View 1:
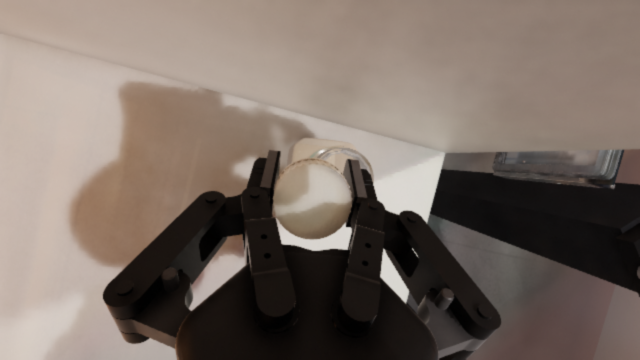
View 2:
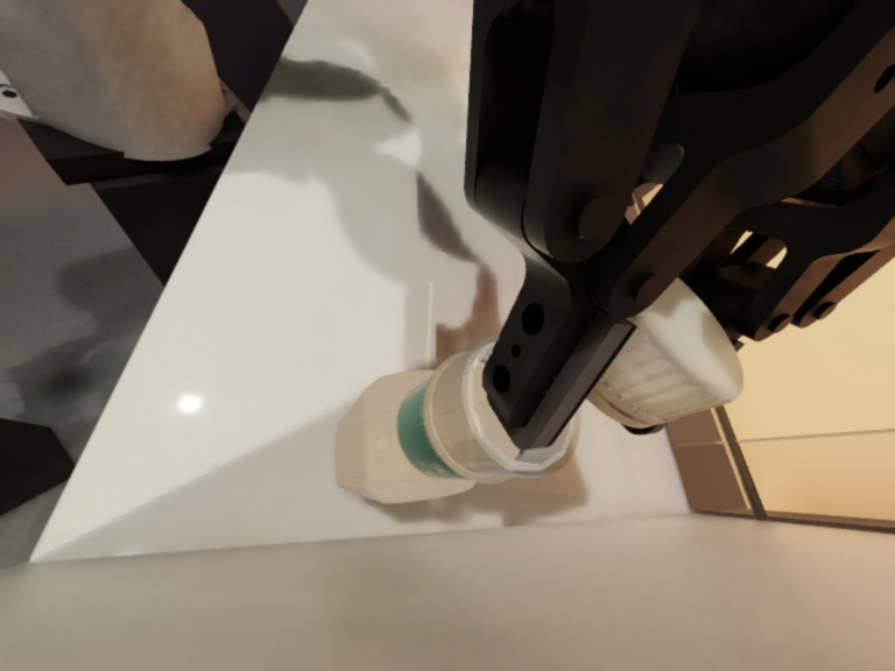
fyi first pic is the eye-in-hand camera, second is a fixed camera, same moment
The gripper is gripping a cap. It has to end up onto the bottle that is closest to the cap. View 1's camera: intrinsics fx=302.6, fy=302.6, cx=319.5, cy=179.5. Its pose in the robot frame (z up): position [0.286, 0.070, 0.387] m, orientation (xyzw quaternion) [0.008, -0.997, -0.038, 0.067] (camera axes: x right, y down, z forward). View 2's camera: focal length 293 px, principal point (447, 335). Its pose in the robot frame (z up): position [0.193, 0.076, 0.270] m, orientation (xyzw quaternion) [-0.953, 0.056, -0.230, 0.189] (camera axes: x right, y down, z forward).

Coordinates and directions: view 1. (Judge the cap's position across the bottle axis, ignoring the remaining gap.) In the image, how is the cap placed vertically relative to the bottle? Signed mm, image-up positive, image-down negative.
-7.1 mm
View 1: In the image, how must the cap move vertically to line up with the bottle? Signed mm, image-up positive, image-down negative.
+7.1 mm
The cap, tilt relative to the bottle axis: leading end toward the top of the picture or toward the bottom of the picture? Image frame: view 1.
Up
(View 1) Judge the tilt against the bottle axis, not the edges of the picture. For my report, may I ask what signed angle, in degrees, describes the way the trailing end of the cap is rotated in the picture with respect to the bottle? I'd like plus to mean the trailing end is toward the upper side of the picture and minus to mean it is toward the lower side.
-6°
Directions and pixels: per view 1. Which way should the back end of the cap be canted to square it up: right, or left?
It should be canted right.
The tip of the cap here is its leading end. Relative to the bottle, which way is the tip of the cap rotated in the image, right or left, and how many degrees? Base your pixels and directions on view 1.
Right, 3 degrees
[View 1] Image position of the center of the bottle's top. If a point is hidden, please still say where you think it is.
(343, 179)
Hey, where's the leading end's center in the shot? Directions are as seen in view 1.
(311, 194)
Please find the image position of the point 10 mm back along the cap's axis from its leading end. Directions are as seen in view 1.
(312, 198)
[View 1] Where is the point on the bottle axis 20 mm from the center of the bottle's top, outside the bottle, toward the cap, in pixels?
(350, 182)
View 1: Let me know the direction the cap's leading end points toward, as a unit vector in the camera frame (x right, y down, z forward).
[-0.07, -0.18, 0.98]
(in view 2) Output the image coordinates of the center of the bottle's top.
(524, 398)
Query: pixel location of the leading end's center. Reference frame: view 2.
(606, 352)
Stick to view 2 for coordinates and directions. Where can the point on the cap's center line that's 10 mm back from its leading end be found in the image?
(641, 334)
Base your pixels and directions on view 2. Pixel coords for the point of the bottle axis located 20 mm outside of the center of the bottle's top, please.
(583, 379)
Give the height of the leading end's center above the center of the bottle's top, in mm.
13.6
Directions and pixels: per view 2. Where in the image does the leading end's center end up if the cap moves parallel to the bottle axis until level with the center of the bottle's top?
(569, 366)
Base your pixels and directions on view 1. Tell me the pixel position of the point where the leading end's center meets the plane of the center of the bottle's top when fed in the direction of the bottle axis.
(308, 191)
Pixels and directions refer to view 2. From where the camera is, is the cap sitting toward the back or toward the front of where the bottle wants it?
back
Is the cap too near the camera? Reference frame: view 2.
No
